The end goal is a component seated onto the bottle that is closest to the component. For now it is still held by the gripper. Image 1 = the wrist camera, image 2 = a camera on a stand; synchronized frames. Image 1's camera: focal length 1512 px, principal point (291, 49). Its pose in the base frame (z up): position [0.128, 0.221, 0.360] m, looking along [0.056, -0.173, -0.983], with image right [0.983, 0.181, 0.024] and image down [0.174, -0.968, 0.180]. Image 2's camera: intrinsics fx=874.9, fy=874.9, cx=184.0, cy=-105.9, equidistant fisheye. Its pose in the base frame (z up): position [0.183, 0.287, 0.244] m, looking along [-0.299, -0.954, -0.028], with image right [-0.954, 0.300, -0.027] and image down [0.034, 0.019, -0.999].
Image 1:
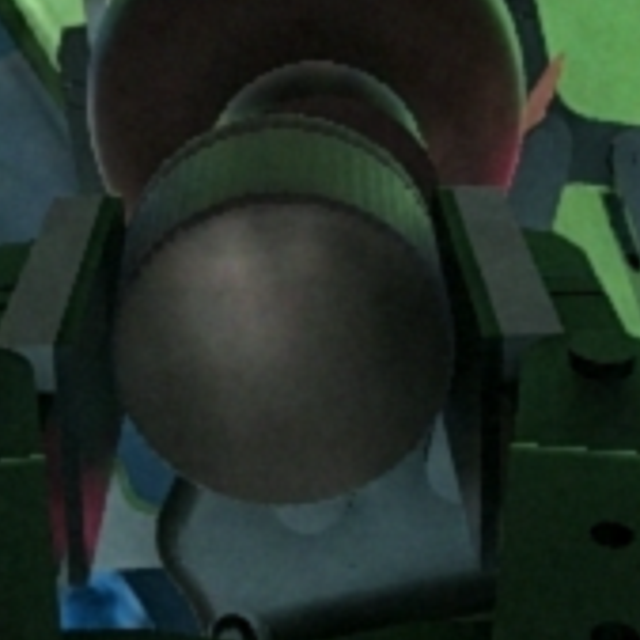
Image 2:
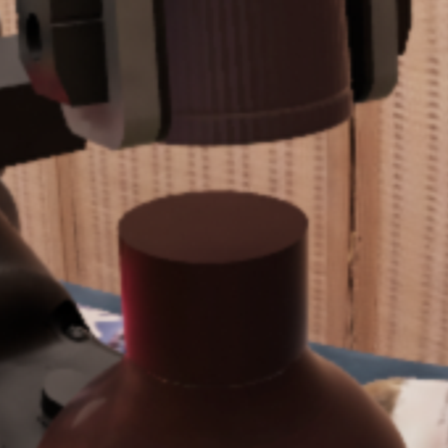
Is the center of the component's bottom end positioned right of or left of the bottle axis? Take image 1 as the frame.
left
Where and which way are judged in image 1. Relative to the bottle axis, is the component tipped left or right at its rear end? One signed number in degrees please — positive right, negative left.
-1.1
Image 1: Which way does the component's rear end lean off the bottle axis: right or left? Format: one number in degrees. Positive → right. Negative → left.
-1.1
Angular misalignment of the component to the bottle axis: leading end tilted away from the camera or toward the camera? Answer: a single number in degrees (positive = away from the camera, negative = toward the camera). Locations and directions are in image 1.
-5.9
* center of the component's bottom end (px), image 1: (280, 258)
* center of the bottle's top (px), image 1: (323, 214)
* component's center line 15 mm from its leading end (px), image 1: (282, 322)
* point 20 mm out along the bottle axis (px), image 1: (332, 270)
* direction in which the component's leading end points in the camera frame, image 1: [-0.01, -0.28, 0.96]
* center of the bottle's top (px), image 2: (212, 222)
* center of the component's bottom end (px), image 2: (239, 124)
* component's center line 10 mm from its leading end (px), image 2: (235, 56)
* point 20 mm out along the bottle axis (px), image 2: (210, 91)
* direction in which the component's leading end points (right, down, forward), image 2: [0.07, 1.00, -0.07]
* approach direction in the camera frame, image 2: [0.03, 1.00, 0.03]
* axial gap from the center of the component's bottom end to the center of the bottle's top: 14.2 mm
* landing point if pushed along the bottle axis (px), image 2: (241, 213)
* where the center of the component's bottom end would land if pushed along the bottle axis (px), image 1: (278, 219)
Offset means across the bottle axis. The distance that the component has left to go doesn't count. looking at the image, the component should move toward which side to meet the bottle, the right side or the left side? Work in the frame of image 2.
the left side
